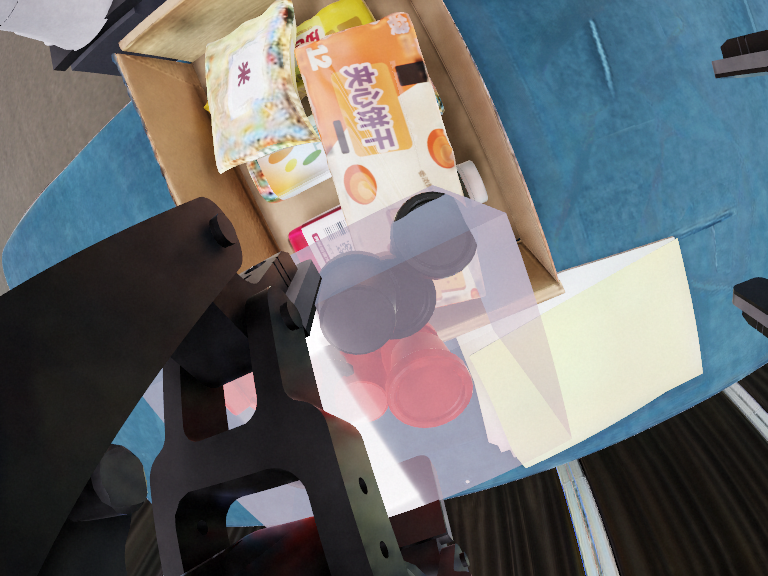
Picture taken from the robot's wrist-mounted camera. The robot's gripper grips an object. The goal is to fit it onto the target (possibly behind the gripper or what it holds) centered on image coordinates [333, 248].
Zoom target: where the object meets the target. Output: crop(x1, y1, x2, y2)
crop(180, 100, 580, 500)
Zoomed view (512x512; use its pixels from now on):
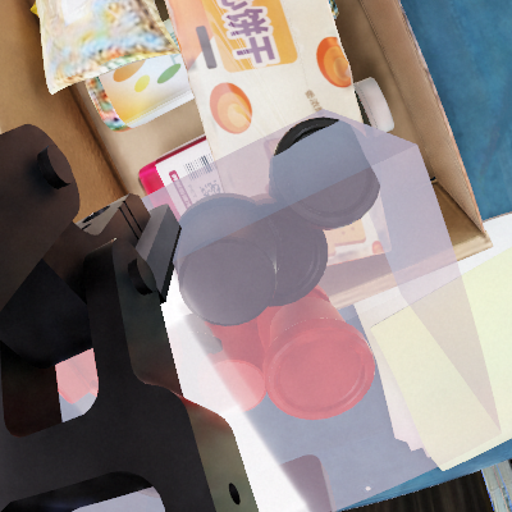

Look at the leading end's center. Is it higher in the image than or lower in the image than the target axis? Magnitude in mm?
12 mm higher

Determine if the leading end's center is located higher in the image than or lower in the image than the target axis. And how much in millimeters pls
12 mm higher

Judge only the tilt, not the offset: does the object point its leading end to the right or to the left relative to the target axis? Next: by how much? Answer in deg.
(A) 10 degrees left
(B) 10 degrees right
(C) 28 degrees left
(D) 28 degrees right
A

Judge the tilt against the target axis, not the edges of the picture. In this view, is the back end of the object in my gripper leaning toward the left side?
No

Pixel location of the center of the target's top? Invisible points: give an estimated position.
(195, 190)

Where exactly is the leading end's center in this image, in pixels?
(232, 271)

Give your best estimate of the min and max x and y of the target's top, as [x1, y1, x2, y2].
[141, 137, 243, 236]

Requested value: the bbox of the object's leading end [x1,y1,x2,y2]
[56, 108, 400, 400]

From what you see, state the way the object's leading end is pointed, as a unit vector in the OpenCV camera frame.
[-0.07, -0.33, 0.94]

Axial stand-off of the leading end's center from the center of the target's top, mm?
Hard to tell at this size: roughly 136 to 171 mm. A closer look would settle it.

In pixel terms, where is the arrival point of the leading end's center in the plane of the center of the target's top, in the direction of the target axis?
(271, 175)
